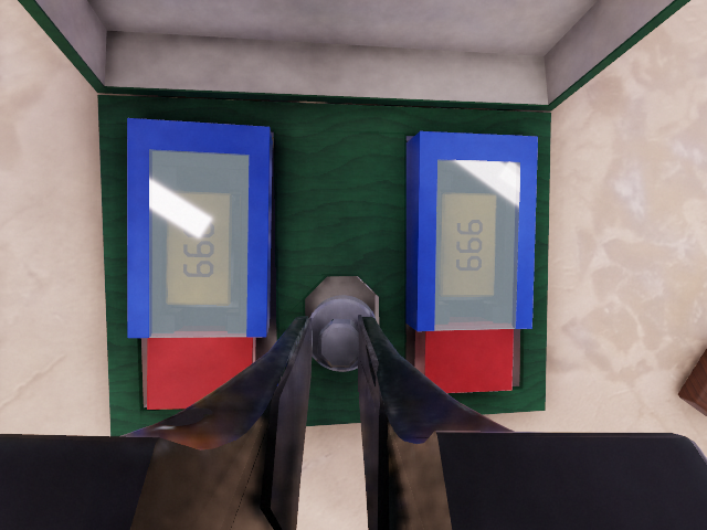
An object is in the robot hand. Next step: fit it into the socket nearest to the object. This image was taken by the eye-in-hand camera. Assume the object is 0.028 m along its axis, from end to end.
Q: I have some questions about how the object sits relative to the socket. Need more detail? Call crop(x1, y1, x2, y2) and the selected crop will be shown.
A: crop(260, 260, 430, 430)
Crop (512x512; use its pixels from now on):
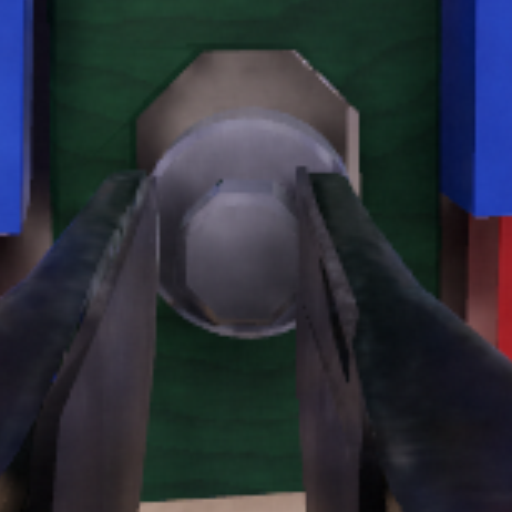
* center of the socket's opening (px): (250, 163)
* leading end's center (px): (250, 208)
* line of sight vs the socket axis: 12 degrees
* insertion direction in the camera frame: [-0.14, -0.06, 0.99]
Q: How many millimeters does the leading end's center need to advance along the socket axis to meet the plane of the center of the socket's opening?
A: Unclear from nearly end-on: probably 0 to 12 mm. A side view would settle it.
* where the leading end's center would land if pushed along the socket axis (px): (246, 202)
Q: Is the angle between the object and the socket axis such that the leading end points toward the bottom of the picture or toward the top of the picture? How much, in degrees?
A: 0 degrees
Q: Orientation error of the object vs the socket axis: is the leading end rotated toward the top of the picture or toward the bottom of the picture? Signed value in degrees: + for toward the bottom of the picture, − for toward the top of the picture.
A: 0
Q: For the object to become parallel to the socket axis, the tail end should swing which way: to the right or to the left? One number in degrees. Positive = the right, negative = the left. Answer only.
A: +8
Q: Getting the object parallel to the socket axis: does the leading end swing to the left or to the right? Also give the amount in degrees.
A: left, 8 degrees
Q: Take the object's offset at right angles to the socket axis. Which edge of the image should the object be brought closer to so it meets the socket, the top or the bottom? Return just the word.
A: top
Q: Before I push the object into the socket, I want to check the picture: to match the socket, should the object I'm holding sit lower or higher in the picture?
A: higher
